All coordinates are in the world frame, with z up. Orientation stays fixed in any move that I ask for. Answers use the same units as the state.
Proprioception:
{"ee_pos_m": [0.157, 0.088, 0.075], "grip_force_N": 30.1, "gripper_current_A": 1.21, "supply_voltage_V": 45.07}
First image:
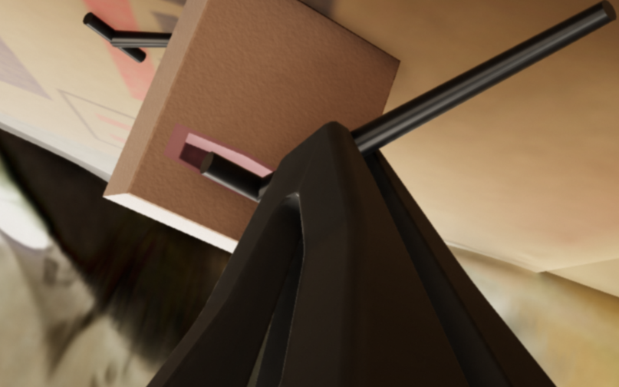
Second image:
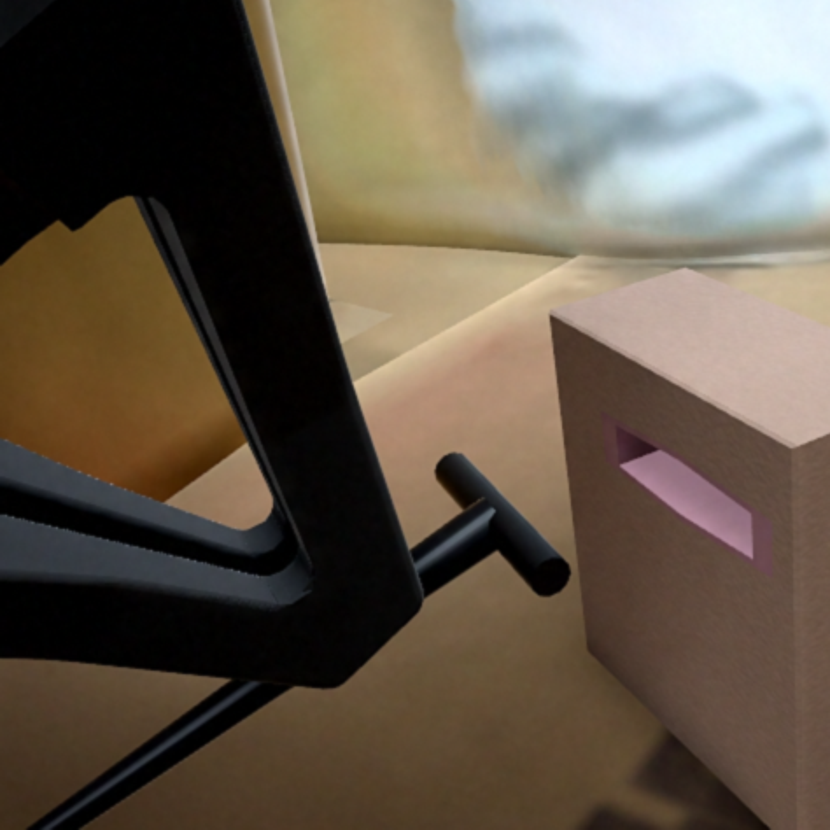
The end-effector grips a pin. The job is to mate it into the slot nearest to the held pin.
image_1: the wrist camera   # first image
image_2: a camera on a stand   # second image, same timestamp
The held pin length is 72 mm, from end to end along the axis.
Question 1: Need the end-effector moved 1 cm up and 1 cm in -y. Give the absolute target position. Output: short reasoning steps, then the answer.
Now at [0.157, 0.088, 0.075]
Move by [0.000, -0.010, 0.010]
x: 0.157 + 0.000 = 0.157
y: 0.088 - 0.010 = 0.078
z: 0.075 + 0.010 = 0.085
Answer: [0.157, 0.078, 0.085]
